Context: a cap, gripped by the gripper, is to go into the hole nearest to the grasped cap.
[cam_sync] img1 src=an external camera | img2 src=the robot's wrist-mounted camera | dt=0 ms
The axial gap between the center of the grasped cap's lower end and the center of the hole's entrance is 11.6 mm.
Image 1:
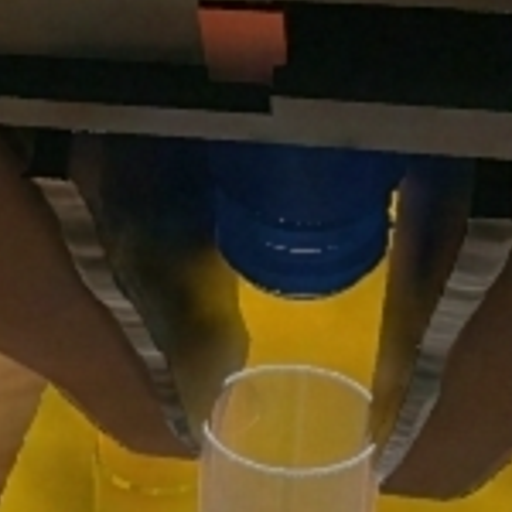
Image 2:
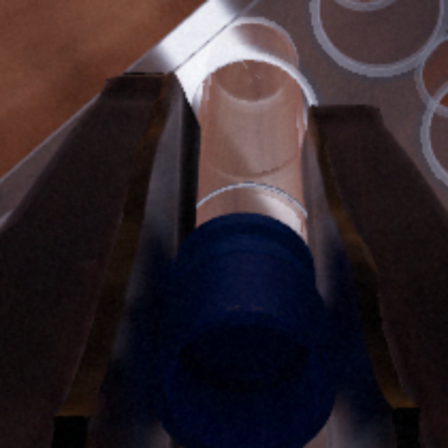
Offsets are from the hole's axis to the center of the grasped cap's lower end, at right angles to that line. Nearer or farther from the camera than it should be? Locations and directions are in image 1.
farther
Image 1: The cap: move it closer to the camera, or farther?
Closer
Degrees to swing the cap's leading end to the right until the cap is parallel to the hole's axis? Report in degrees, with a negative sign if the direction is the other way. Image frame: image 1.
-0.1
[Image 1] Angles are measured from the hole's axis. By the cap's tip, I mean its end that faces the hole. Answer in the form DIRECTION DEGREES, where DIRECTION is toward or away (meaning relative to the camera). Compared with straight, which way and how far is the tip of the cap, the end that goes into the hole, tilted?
away 11.6
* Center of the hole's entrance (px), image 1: (291, 418)
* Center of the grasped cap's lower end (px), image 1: (301, 249)
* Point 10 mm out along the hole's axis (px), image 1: (297, 296)
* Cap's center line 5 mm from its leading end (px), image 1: (304, 193)
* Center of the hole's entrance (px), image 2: (248, 251)
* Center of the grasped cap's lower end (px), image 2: (243, 263)
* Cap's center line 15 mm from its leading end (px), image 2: (243, 376)
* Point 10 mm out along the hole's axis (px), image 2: (246, 293)
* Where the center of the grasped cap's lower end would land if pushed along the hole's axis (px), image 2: (246, 216)
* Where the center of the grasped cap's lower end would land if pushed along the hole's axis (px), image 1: (294, 390)
